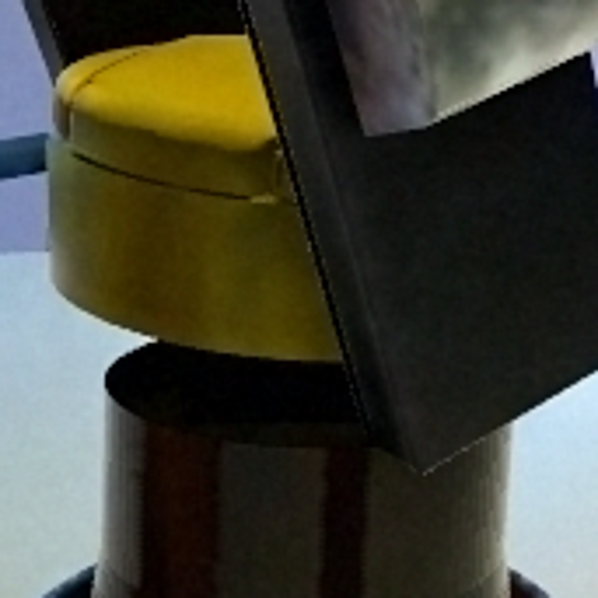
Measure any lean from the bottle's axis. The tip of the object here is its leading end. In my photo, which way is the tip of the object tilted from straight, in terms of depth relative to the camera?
Away from the camera
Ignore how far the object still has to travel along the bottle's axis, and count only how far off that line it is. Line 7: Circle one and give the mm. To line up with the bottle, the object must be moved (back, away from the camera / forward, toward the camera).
Forward, toward the camera, 4.6 mm
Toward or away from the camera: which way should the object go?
Toward the camera
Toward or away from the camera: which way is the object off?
Away from the camera
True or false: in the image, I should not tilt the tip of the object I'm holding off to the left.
True
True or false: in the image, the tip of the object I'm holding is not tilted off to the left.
False
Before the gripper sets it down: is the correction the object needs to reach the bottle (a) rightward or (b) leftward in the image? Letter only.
a
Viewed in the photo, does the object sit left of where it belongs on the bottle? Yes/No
Yes
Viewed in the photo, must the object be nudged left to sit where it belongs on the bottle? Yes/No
No
